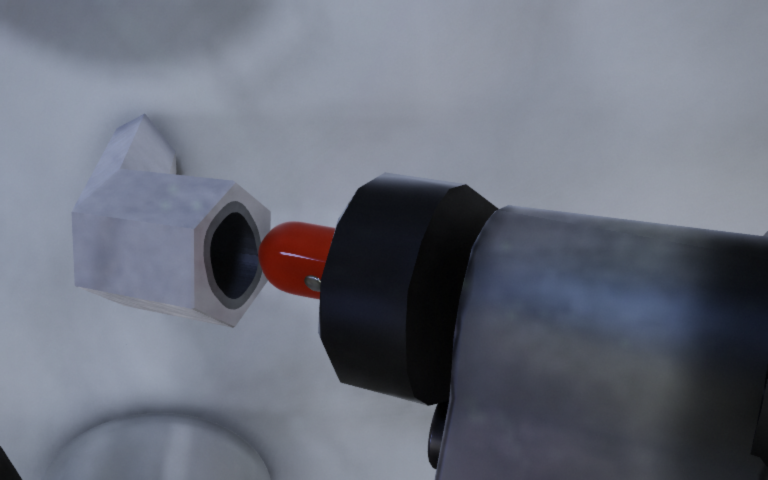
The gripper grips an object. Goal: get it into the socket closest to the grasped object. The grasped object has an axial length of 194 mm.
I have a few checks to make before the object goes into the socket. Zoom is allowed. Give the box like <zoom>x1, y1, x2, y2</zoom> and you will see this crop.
<zoom>180, 160, 350, 330</zoom>
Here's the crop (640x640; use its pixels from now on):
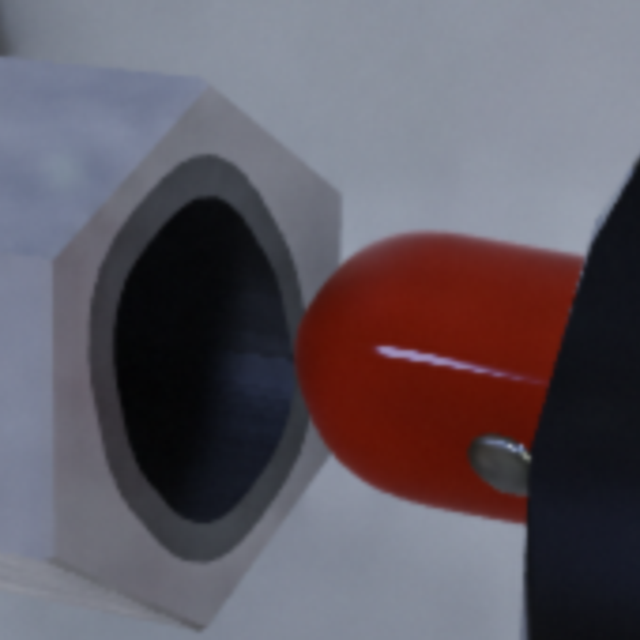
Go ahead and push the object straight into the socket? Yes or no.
No. Shift the object 2 mm down in the image and 3 mm toward the camera. Then guide it straight in.
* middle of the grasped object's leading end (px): x=314, y=349
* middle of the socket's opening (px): x=208, y=361
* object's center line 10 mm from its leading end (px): x=455, y=373
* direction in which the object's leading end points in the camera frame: [-0.92, -0.14, 0.37]
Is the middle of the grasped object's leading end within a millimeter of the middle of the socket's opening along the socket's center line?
no
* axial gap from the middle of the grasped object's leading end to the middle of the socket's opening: 5 mm
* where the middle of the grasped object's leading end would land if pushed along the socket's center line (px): x=243, y=339
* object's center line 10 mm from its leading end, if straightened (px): x=455, y=370
